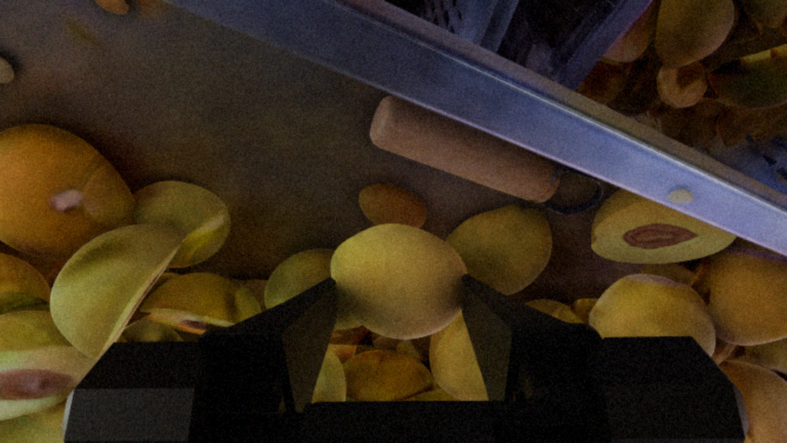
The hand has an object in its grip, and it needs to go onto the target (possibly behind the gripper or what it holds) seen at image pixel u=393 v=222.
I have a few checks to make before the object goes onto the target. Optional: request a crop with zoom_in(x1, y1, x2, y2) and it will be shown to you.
zoom_in(290, 150, 520, 380)
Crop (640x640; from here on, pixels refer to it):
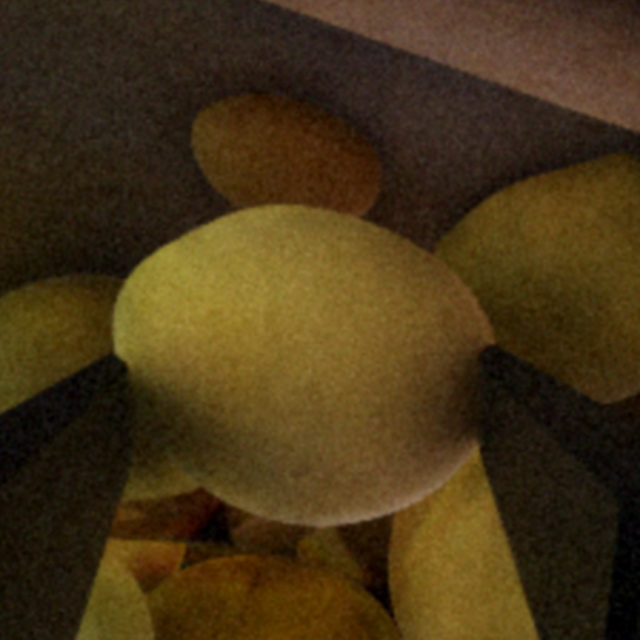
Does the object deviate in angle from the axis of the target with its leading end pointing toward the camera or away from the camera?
Away
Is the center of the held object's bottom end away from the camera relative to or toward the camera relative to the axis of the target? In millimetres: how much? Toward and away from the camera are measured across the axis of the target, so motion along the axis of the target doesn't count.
5.5 mm away
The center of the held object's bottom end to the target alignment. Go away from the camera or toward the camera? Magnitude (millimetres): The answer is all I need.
5.5 mm toward
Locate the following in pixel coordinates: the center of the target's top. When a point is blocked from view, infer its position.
(287, 202)
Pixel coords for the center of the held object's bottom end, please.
(306, 353)
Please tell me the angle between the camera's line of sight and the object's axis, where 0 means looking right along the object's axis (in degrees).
42
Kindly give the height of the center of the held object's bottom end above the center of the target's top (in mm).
32.4
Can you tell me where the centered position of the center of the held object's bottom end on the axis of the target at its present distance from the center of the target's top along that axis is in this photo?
(291, 334)
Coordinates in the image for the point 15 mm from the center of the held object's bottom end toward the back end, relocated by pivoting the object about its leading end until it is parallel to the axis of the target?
(309, 423)
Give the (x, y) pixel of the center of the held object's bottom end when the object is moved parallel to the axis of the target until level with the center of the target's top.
(301, 222)
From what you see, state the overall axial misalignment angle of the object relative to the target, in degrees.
11
